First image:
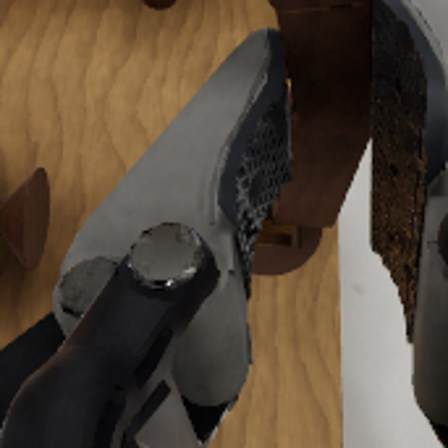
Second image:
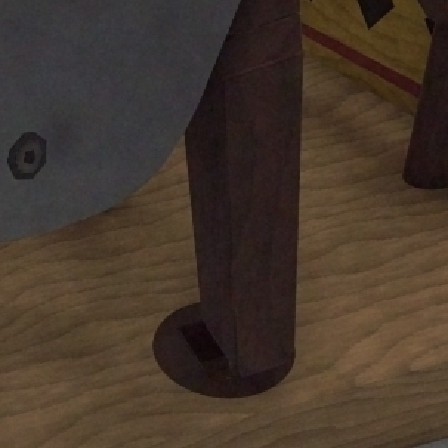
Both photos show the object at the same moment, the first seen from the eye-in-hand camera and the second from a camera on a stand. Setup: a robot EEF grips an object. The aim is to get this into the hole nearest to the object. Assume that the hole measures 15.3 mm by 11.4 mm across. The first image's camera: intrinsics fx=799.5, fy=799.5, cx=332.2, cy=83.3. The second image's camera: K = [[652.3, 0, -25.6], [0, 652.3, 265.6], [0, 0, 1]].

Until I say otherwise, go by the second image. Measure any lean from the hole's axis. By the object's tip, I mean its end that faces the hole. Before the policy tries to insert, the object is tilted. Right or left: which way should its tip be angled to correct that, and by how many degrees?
Left, 3 degrees
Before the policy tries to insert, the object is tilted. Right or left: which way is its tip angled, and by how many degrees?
Right, 3 degrees
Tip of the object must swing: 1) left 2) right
1
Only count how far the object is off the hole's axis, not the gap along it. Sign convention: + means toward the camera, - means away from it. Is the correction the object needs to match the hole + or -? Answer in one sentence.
The correction is -.
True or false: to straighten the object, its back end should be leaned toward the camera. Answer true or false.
false
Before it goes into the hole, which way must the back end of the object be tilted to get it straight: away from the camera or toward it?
The back end must be tilted 2° away from the camera.
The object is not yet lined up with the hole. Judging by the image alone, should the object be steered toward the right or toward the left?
Toward the left
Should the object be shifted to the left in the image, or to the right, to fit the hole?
It should be shifted to the left.
